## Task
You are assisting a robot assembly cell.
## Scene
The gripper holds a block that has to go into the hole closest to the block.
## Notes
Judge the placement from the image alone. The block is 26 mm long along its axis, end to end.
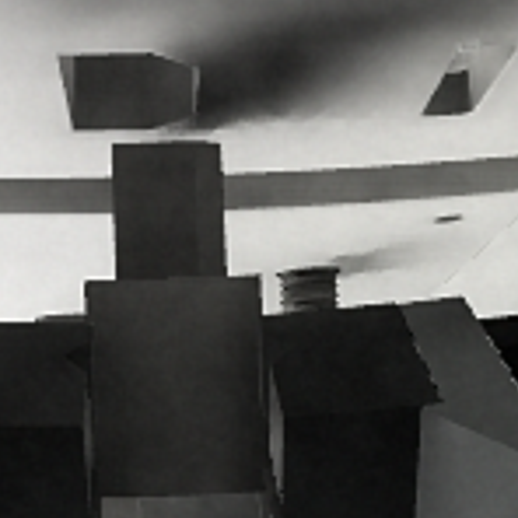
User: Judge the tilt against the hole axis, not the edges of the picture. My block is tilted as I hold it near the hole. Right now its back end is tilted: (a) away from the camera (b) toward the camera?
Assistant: a
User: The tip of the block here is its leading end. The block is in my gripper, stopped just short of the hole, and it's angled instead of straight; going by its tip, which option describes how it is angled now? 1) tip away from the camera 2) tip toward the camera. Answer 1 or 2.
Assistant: 2
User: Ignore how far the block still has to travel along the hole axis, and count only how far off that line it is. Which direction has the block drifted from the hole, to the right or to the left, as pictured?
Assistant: It has drifted to the right.
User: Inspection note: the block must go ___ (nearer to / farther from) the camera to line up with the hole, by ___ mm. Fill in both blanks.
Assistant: Nearer to, 3.4 mm
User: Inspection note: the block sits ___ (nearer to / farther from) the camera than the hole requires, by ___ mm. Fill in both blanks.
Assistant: Farther from, 3.4 mm
